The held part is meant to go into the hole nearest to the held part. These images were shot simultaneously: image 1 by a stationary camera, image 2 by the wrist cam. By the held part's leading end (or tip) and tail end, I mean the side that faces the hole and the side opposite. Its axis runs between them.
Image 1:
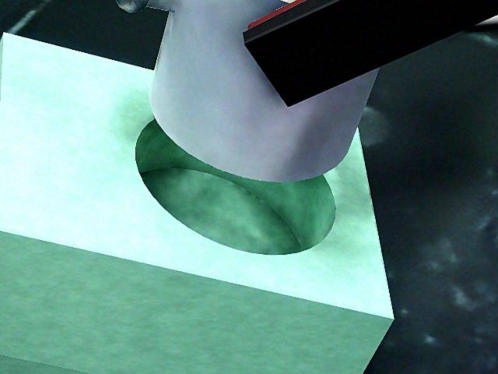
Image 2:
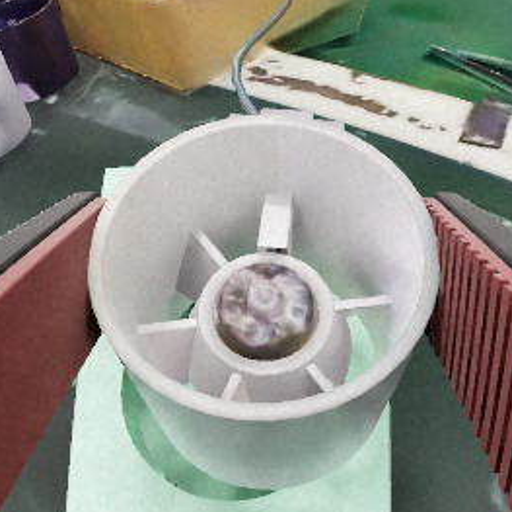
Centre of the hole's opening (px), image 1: (236, 179)
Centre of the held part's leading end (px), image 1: (250, 114)
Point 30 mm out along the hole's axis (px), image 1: (277, 94)
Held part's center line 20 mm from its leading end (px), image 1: (269, 54)
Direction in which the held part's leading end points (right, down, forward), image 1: [-0.25, 0.75, 0.61]
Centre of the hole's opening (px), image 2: (230, 387)
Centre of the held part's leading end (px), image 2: (268, 371)
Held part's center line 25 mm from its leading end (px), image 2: (266, 325)
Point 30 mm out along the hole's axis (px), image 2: (219, 355)
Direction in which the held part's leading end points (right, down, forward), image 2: [0.01, 0.42, 0.91]
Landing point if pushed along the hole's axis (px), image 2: (269, 385)
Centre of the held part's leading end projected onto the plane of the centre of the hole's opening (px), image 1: (231, 155)

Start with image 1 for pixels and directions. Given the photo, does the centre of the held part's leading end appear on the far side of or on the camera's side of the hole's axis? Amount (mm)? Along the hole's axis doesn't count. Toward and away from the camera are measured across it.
9.0 mm to the far side

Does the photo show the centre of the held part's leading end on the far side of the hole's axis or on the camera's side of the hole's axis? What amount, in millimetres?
9.0 mm to the far side

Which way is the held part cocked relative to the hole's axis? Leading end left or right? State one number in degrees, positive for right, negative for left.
6

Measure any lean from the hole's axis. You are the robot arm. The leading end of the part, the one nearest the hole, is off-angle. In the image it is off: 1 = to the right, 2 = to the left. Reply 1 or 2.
1

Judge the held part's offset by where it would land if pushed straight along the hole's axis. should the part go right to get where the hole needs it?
yes

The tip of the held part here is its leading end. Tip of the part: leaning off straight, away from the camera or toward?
Away

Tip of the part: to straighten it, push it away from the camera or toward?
Toward
